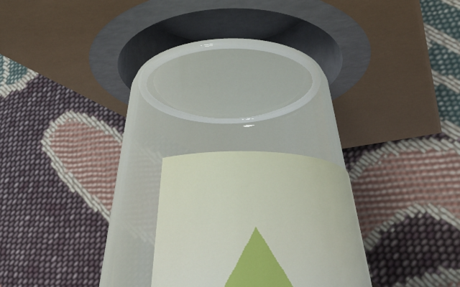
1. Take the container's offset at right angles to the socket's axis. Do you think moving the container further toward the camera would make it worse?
No
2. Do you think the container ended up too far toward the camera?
No
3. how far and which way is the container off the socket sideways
1.2 mm left
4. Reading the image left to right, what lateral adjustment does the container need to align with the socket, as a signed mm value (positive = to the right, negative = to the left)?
+1.2 mm
